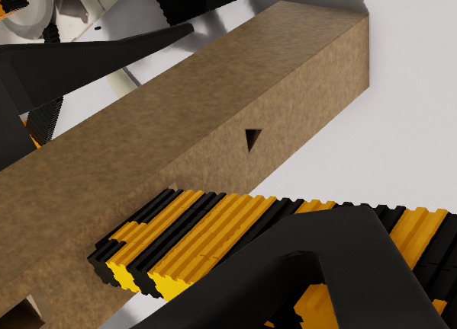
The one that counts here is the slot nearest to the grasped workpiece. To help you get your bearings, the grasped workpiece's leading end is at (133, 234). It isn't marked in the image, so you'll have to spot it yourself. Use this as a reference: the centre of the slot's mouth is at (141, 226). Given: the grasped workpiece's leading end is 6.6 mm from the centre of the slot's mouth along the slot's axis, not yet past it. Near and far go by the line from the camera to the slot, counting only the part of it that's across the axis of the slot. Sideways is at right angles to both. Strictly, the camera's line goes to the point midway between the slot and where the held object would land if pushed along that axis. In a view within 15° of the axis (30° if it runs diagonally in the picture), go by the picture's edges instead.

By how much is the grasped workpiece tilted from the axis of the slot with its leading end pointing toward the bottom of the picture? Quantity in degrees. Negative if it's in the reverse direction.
+11

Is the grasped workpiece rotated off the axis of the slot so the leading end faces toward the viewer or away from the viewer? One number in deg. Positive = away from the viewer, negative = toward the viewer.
+12

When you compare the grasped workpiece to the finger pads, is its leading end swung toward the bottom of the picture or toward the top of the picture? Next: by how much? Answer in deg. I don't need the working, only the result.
0°

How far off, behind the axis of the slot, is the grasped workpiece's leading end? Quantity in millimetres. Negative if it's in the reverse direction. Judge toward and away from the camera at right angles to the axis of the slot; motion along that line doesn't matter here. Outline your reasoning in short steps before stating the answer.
Leading end at (133, 234), slot at (141, 226)
Gap along the axis ≈ 6.6 mm
Pushed straight in, it lands at (113, 223)
Its miss has a component of 26.2 px toward the viewer
Scale that way ≈ 3.05 px/mm
Offset = 26.2 / 3.05 = 8.6 mm
=> -8.6

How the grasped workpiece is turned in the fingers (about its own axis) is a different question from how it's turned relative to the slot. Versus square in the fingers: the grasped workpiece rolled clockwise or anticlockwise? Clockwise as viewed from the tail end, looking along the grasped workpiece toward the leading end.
anticlockwise

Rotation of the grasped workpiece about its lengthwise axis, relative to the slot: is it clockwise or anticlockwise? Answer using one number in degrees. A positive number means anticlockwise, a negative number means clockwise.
+2

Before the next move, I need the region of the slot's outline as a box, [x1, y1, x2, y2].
[94, 181, 182, 273]

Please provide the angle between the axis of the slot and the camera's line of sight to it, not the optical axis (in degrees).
49°

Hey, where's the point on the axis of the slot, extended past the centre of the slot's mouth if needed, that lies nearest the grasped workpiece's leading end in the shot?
(161, 236)

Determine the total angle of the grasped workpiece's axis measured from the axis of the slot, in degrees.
16°
